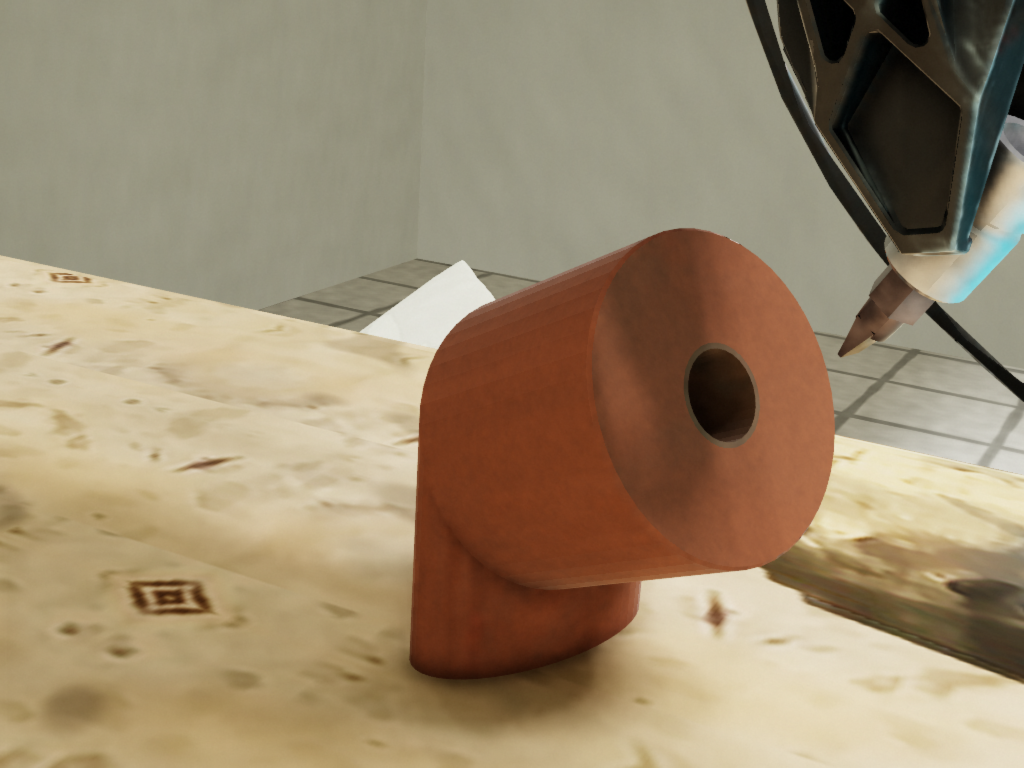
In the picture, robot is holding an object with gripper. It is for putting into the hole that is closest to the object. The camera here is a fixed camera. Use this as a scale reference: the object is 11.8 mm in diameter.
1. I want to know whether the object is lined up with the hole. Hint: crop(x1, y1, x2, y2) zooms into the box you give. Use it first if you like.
crop(414, 70, 1024, 680)
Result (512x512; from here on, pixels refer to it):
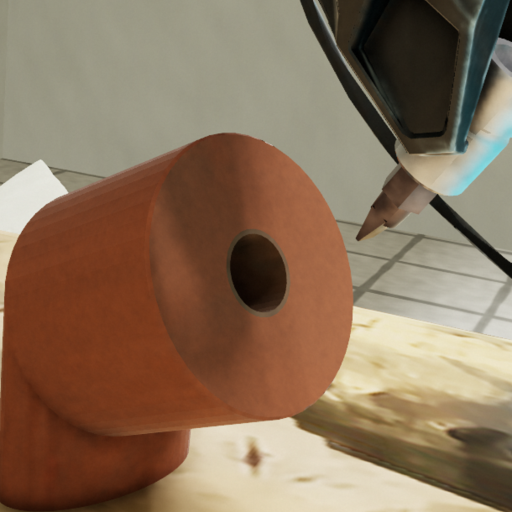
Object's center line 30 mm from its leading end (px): (494, 92)
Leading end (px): (364, 237)
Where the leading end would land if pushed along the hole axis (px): (252, 267)

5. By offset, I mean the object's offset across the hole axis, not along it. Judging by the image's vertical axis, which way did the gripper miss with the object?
Up
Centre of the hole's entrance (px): (259, 272)
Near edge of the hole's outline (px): (231, 279)

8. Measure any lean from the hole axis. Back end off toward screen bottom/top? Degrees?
Toward screen top, 28.7°

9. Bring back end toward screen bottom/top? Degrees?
Toward screen bottom, 28.7°

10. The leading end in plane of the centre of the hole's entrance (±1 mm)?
No

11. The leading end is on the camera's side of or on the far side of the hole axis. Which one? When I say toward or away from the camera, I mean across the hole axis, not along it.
Camera's side

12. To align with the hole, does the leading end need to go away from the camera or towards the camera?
Away
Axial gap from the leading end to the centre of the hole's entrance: 24 mm
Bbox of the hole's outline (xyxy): [230, 233, 286, 312]
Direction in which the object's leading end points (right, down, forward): [-0.41, 0.63, 0.66]
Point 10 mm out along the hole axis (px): (303, 261)
